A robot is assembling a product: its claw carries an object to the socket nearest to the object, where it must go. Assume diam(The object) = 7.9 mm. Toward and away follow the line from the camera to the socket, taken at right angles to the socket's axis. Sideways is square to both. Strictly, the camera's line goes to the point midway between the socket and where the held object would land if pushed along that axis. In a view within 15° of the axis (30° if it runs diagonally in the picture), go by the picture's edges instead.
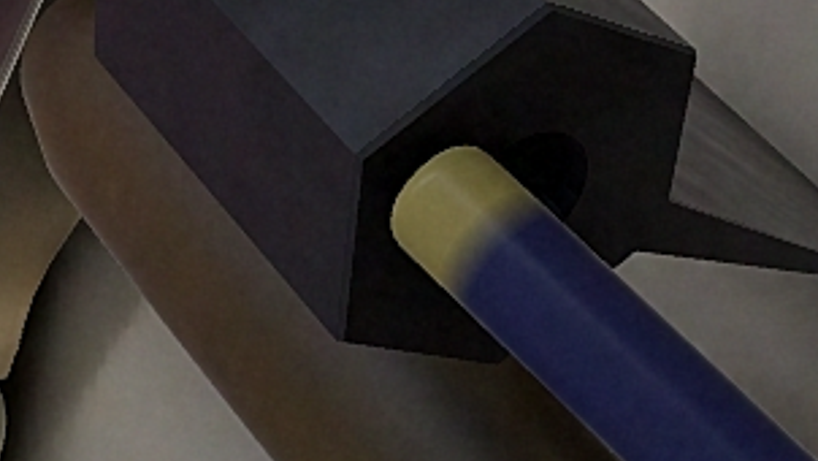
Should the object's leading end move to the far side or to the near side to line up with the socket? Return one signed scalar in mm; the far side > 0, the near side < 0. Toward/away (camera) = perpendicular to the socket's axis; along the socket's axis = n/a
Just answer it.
10

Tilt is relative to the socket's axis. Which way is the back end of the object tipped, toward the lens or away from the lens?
Away from the lens

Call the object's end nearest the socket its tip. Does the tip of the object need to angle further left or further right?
Further right

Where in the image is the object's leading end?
[430, 186]

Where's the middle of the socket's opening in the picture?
[523, 197]

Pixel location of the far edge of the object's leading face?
[448, 205]

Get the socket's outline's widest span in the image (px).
157 px

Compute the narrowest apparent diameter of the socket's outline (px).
95 px

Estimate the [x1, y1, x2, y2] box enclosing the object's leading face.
[382, 137, 476, 234]

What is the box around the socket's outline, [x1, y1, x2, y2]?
[457, 132, 587, 260]

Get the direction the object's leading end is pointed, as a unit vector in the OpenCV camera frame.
[-0.70, -0.62, 0.37]

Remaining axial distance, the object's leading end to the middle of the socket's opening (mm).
2 mm

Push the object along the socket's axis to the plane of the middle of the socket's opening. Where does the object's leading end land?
[416, 171]

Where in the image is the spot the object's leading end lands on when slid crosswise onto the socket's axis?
[537, 211]

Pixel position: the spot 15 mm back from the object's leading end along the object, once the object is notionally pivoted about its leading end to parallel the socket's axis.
[565, 329]
